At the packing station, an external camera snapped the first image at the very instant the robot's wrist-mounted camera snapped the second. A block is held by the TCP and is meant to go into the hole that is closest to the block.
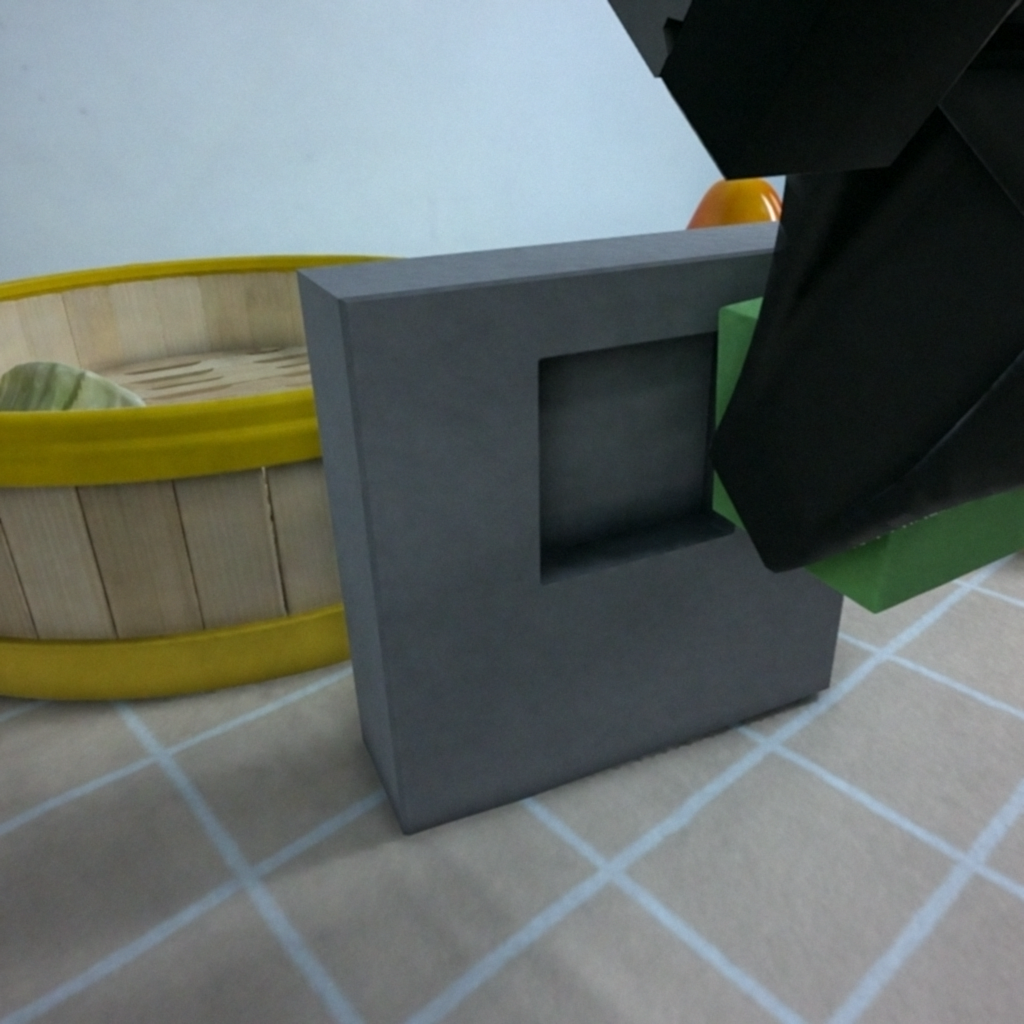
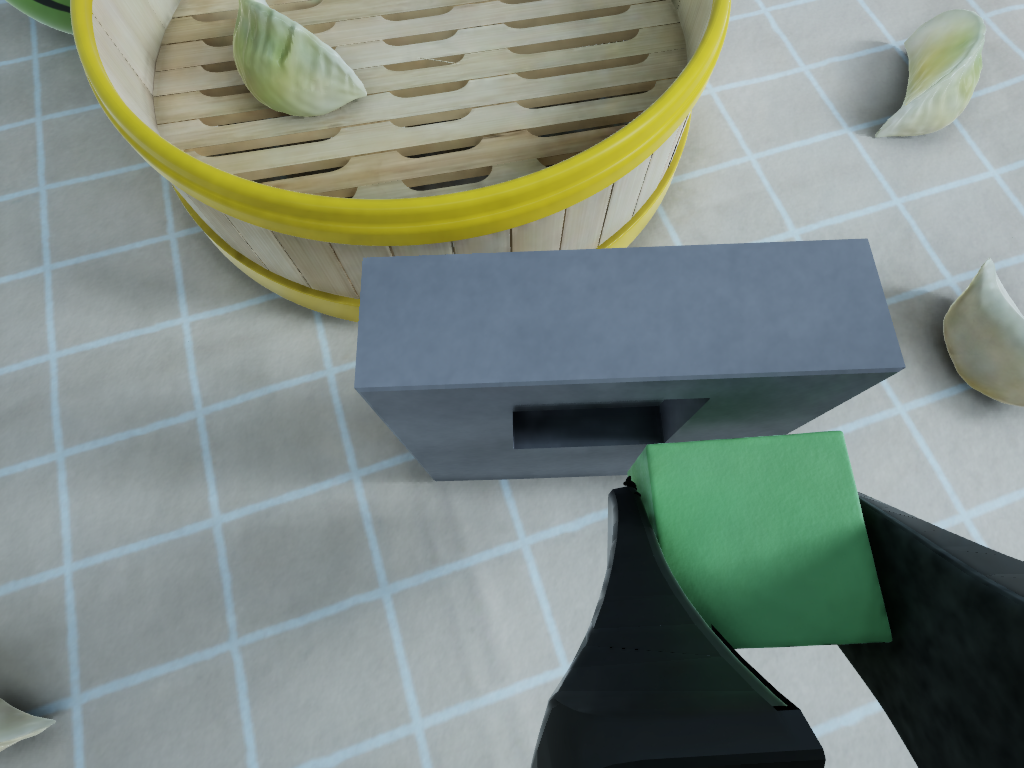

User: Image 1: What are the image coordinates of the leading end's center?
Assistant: (801, 387)
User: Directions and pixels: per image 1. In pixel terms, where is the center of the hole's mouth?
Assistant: (646, 456)
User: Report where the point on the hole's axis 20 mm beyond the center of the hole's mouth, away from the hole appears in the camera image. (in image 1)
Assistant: (721, 501)
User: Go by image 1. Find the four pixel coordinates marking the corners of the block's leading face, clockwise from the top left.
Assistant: (715, 307), (895, 260), (871, 452), (711, 510)
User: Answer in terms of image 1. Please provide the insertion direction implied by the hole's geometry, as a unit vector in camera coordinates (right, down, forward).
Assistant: [-0.41, -0.38, 0.83]
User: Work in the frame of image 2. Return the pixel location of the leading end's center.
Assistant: (718, 453)
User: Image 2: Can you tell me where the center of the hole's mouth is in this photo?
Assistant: (598, 427)
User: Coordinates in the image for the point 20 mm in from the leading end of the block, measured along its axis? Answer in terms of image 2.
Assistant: (735, 554)
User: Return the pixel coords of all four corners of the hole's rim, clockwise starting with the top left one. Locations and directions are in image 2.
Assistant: (510, 405), (711, 397), (664, 443), (513, 449)
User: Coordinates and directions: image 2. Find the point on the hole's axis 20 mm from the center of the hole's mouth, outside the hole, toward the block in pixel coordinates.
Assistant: (606, 515)
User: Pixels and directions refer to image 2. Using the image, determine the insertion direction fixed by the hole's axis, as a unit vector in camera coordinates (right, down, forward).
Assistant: [-0.03, -0.94, 0.34]
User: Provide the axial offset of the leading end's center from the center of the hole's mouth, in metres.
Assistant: 0.0093 m
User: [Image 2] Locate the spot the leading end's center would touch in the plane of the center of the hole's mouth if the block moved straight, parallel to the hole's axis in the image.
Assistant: (711, 410)
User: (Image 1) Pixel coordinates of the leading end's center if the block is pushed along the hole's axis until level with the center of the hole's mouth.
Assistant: (762, 373)
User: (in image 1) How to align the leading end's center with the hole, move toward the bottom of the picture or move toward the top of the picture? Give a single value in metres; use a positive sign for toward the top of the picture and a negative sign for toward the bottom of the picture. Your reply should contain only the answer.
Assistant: -0.0204
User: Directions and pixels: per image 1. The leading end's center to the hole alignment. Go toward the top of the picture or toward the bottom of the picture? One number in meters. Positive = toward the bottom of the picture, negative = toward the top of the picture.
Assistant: 0.0204
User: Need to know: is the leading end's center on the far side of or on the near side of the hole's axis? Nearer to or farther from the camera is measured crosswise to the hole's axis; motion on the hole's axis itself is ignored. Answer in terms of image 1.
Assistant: Far side
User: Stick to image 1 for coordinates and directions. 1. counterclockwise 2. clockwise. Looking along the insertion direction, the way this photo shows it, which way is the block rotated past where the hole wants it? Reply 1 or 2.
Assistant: 1
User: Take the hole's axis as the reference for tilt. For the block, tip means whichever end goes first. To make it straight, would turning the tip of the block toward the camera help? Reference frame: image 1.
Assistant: No
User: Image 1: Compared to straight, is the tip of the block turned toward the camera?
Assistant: Yes
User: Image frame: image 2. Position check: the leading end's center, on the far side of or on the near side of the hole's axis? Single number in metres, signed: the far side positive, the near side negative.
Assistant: -0.0046
